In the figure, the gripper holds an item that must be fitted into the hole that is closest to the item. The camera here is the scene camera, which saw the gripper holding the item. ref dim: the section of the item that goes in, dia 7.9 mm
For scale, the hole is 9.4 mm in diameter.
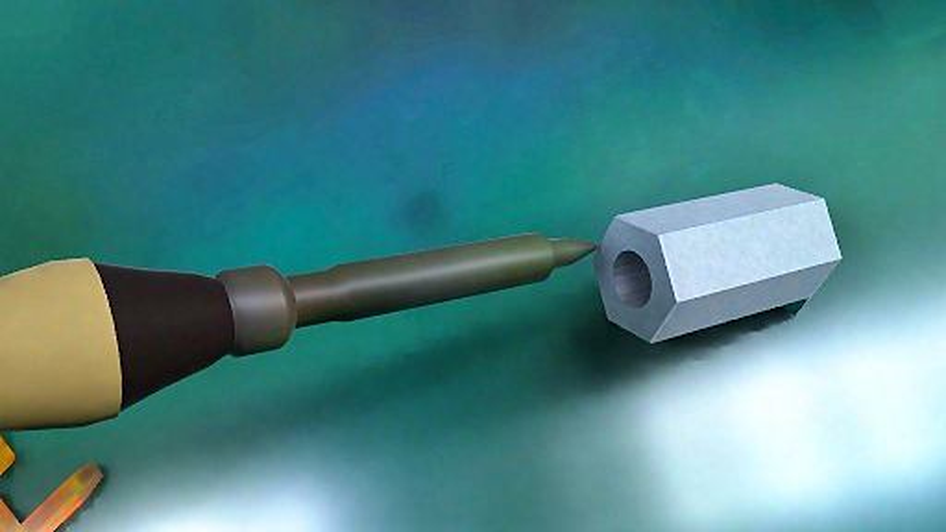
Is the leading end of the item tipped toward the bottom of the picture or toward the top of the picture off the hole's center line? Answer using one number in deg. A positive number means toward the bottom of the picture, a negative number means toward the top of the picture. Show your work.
Leading end at (595,246)
50 mm back along its center line: (314,298)
If it were straight, that would be at (309,308)
The difference has a component of 8.3 px toward the top of the picture
At about 7.28 px/mm, that's 8.3 / 7.28 = 1.1 mm
Its back end leans asin(1.1 / 50) = 1° that way, so its leading end points toward the bottom of the picture
So: +1

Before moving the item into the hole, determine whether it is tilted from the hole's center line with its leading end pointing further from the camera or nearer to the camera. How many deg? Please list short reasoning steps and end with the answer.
If it were straight, the item would be seen about 53° from end-on
It's seen about 51° from end-on
Its back end leans 53 - 51 = 2° nearer to the camera, so its leading end points further from the camera
So: further, 2 degrees

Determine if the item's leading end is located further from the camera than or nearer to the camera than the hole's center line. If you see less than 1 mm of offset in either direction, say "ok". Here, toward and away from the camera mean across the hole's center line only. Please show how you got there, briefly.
Leading end at (595,246), hole at (631,279)
Gap along the axis ≈ 1.4 mm
Pushed straight in, it lands at (602,244)
Its miss has a component of 20.7 px further from the camera
Scale that way ≈ 3.8 px/mm
Offset = 20.7 / 3.8 = 5.4 mm
So: further

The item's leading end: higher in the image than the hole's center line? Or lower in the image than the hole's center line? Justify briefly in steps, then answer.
Leading end at (595,246), hole at (631,279)
Gap along the axis ≈ 1.4 mm
Pushed straight in, it lands at (602,244)
Its miss has a component of 40.5 px toward the top of the picture
Scale that way ≈ 6.17 px/mm
Offset = 40.5 / 6.17 = 6.6 mm
So: higher
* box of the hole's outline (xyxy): [612, 250, 651, 308]
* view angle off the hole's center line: 52 degrees
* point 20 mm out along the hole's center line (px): (528,304)
